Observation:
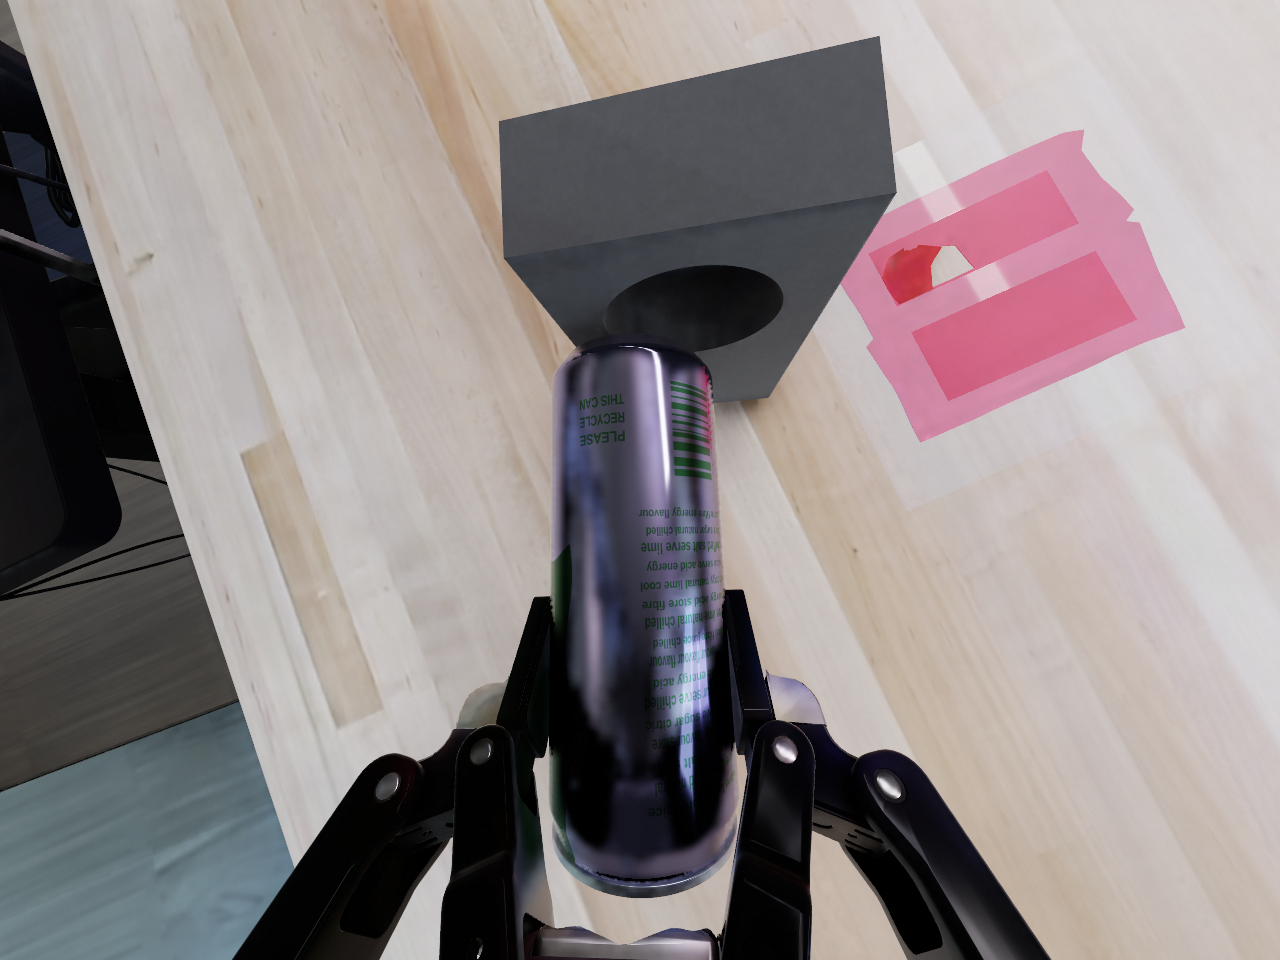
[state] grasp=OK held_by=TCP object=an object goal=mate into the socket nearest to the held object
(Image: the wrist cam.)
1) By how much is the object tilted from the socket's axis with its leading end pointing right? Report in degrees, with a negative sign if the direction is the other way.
1
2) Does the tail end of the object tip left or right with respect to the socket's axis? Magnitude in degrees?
Left, 1 deg
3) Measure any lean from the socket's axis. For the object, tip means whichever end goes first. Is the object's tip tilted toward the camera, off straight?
No.
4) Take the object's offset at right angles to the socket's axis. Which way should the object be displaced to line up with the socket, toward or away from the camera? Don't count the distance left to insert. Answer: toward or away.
toward
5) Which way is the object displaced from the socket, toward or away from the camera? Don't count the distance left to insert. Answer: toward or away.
away
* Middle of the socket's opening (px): (690, 318)
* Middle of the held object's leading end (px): (631, 366)
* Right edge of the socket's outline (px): (780, 310)
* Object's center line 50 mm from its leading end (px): (635, 515)
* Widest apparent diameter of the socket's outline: 181 px
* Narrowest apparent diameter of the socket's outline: 85 px
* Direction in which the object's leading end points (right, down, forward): [-0.03, -0.98, 0.17]
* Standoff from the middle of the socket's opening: 11 mm
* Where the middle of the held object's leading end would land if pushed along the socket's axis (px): (629, 336)
